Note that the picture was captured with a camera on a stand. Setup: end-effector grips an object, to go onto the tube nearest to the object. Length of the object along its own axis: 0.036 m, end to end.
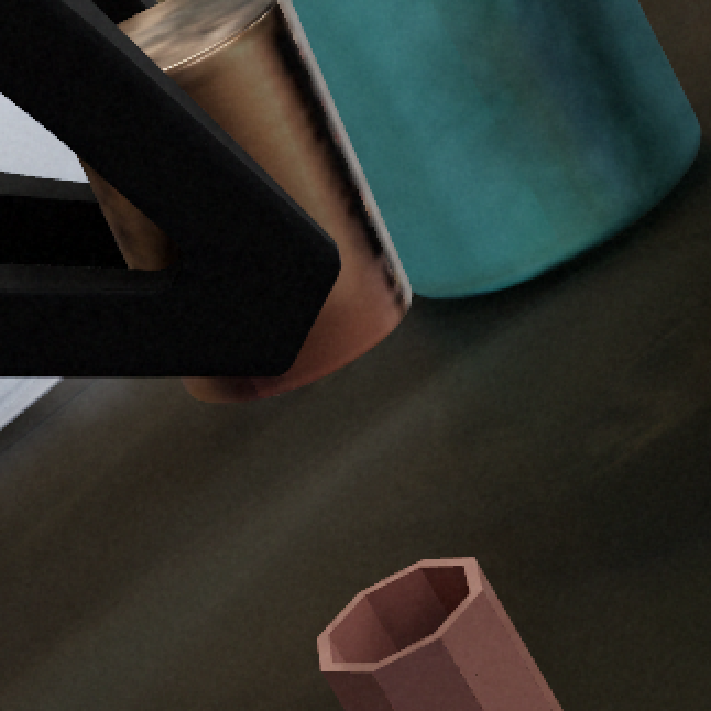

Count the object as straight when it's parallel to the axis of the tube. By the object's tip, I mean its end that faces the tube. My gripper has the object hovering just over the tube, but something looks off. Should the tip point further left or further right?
Further right.
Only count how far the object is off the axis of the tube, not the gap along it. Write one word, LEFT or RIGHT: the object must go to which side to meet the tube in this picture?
LEFT
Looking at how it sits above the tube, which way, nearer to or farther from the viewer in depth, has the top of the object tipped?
Toward the viewer
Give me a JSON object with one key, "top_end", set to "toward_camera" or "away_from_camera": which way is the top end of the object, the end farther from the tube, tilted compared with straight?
{"top_end": "toward_camera"}
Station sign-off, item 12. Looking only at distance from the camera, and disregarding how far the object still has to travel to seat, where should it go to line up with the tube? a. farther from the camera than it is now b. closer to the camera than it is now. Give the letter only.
b
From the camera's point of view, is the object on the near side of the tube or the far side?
The far side.
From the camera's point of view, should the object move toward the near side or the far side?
Toward the near side.
